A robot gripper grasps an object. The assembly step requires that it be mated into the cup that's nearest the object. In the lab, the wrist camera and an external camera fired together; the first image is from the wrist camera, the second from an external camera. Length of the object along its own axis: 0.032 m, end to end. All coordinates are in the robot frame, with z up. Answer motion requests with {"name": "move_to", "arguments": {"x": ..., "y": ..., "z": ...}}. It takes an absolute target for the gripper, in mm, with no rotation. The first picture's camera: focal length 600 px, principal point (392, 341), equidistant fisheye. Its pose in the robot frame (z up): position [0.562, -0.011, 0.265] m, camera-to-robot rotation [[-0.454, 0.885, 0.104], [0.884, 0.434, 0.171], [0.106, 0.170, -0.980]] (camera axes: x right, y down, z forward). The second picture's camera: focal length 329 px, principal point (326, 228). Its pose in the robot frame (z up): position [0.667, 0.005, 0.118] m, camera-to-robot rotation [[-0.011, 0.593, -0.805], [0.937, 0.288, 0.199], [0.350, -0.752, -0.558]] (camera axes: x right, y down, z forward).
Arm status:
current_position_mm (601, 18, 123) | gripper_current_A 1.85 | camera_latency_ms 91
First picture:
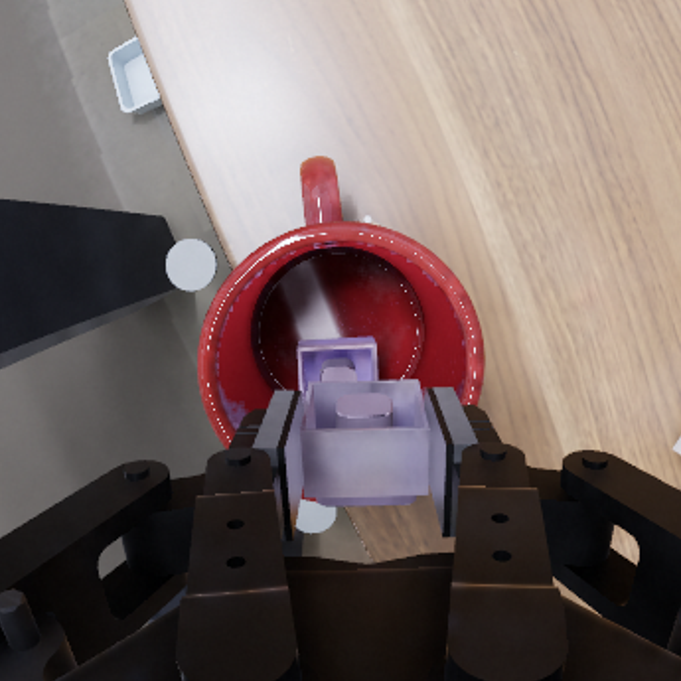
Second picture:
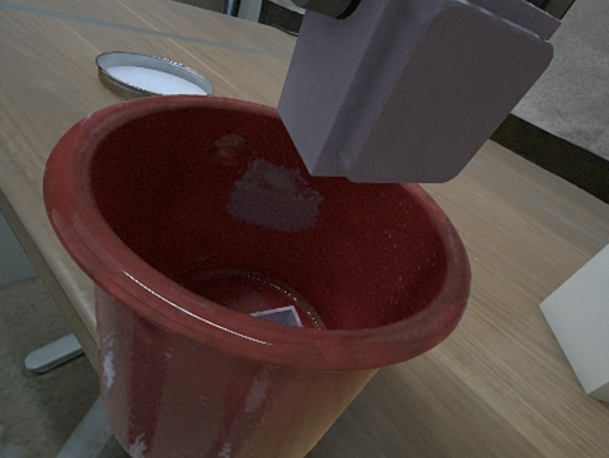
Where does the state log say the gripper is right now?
(601, 18, 123)

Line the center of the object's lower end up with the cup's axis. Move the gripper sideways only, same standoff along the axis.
{"name": "move_to", "arguments": {"x": 596, "y": 9, "z": 123}}
